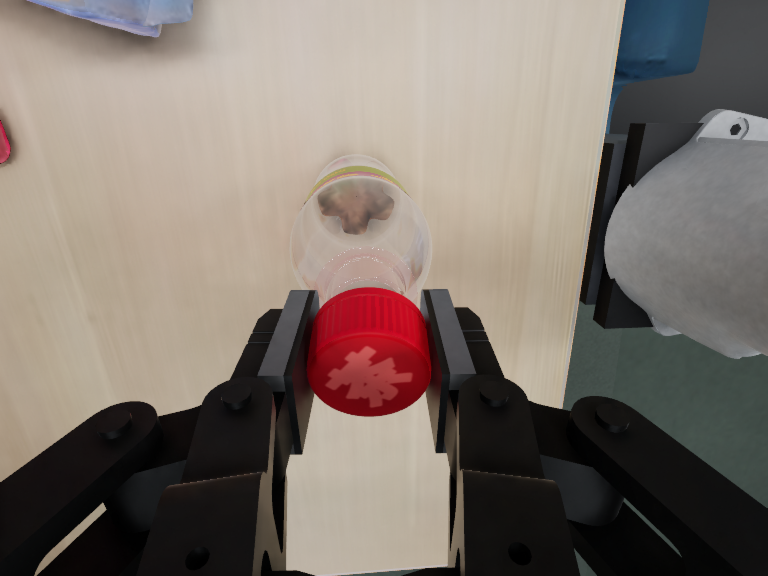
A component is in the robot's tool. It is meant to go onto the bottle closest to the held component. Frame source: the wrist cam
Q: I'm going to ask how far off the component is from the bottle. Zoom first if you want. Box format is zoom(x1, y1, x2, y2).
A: zoom(260, 210, 480, 430)
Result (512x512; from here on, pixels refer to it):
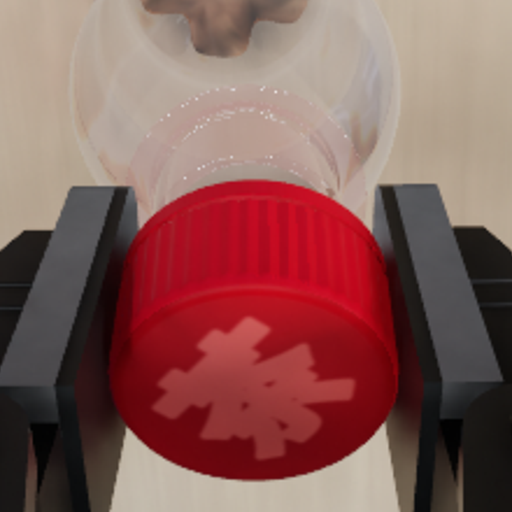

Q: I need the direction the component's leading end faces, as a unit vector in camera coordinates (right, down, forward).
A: [-0.02, -0.58, 0.82]

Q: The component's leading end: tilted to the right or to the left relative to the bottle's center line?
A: right

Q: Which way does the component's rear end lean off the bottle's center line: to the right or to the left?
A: left

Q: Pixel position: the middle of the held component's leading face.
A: [255, 285]

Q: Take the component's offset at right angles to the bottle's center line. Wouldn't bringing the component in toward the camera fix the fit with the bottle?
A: No

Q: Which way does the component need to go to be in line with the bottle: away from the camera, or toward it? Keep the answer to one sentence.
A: It needs to go away from the camera.

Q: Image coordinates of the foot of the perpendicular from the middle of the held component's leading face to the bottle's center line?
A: [254, 291]

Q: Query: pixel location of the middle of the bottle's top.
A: [250, 248]

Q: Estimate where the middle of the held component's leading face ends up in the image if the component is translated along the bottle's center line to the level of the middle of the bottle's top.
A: [251, 243]

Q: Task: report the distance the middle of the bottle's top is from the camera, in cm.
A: 12.2 cm

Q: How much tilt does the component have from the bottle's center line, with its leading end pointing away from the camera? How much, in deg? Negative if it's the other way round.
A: -14

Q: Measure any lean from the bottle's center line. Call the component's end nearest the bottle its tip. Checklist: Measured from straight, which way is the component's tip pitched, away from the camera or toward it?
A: The tip is pitched 14° toward the camera.
